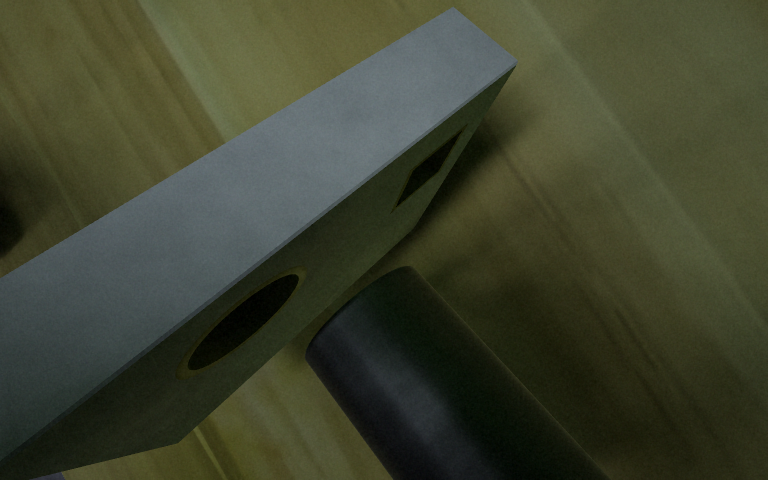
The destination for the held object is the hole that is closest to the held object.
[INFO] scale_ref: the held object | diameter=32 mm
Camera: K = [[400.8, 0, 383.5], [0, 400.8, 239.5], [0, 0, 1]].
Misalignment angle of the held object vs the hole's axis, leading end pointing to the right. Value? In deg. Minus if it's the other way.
5.3

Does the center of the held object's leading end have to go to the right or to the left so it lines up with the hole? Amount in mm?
20 mm left

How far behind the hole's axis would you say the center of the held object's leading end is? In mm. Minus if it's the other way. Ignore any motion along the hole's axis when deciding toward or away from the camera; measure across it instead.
-11

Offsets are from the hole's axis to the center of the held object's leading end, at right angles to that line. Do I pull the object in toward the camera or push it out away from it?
Push it out away from the camera, 11 mm.

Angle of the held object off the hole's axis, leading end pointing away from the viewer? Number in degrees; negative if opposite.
9.0

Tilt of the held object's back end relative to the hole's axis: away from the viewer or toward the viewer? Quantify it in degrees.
9.0° toward

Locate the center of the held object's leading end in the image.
(361, 312)

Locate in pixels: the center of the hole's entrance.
(248, 321)

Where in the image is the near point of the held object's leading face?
(356, 292)

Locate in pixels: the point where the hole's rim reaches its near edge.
(229, 313)

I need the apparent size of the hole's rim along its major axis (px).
143

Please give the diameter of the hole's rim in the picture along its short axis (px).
31

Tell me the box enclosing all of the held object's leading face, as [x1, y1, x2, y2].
[303, 264, 413, 359]

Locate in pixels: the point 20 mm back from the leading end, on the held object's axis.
(419, 383)

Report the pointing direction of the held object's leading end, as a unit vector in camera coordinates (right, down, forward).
[-0.64, -0.70, 0.32]

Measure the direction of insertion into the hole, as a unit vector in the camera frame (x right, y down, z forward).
[-0.71, -0.69, 0.15]

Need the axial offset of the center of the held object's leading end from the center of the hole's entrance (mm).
19

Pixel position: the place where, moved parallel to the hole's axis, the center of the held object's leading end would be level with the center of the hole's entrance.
(305, 255)
